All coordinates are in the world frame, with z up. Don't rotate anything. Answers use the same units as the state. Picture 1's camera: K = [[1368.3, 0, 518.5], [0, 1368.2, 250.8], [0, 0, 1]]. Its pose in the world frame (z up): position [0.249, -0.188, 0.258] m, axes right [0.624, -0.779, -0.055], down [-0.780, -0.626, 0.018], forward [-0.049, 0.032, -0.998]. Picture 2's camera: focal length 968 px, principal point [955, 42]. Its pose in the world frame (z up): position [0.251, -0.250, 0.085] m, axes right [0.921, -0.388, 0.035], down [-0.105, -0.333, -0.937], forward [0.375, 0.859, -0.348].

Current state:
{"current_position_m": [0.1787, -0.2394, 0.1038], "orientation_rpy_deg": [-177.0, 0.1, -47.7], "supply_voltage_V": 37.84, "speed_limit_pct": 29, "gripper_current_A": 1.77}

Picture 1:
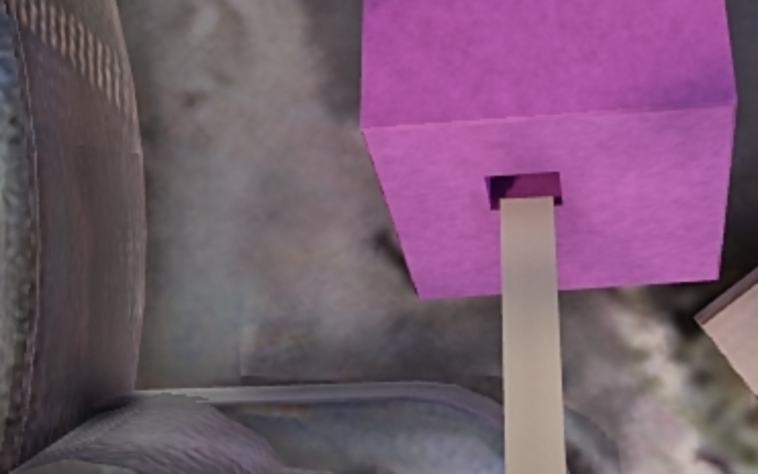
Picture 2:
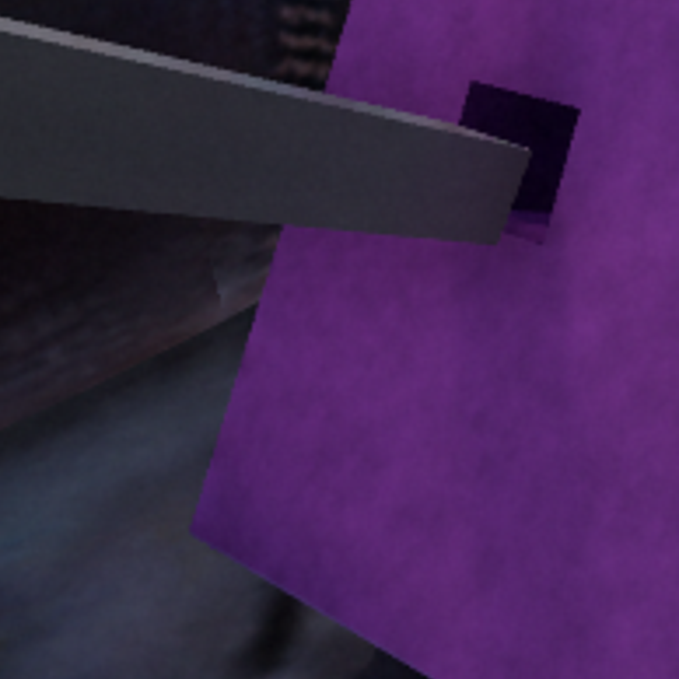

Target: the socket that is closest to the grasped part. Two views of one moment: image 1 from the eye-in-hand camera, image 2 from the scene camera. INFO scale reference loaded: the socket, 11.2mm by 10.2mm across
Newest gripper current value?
1.77 A
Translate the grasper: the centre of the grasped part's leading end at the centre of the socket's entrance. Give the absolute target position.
[0.1807, -0.2372, 0.1042]
